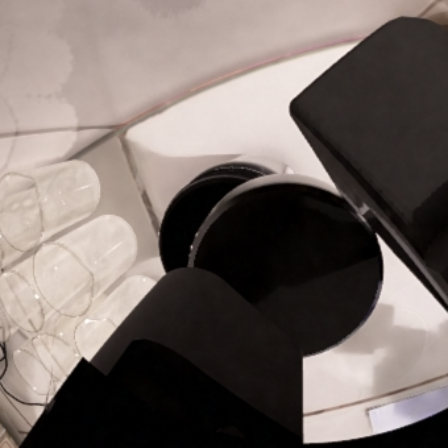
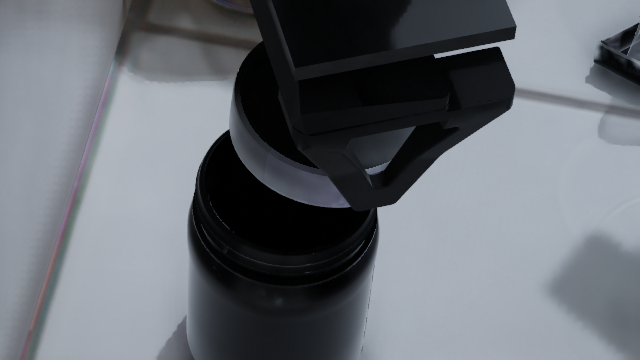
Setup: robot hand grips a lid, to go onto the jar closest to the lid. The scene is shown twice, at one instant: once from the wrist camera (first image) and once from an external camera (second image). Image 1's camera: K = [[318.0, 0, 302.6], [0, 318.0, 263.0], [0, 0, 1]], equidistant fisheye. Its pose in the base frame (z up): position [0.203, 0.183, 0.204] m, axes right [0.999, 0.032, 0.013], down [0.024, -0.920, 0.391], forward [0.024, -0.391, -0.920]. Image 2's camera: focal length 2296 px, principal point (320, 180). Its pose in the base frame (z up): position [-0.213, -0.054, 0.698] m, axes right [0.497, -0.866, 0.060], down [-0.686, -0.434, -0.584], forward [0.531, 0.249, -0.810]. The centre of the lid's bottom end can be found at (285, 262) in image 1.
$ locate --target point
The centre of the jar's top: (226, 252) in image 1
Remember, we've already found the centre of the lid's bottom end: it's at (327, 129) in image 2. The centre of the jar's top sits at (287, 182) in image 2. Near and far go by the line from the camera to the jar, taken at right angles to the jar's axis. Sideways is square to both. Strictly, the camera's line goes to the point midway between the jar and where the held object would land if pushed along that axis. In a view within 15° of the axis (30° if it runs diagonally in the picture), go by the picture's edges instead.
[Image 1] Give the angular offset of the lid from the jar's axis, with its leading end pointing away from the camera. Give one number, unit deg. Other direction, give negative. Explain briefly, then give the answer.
If it were straight, the lid would be seen about 23° from end-on
It's seen about 25° from end-on
Its rear end leans 25 - 23 = 2° away from the camera, so its leading end points toward the camera
So: -2

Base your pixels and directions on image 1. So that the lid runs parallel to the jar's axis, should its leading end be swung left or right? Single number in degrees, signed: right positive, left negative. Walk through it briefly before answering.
Leading end at (285, 262)
10 mm back along its center line: (286, 275)
If it were straight, that would be at (284, 274)
The difference has a component of 1.8 px right
At about 2.97 px/mm, that's 1.8 / 2.97 = 0.6 mm
Its rear end leans asin(0.6 / 10) = 3° that way, so its leading end points left
So: 3
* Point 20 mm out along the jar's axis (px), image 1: (213, 275)
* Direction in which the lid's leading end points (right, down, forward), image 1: [-0.06, -0.42, 0.90]
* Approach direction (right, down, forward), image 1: [-0.01, -0.39, 0.92]
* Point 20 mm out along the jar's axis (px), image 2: (290, 145)
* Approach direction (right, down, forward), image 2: [-0.06, 0.58, 0.81]
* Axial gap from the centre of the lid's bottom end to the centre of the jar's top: 4.4 mm
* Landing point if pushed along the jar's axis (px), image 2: (326, 137)
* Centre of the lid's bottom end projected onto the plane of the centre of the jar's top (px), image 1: (286, 258)
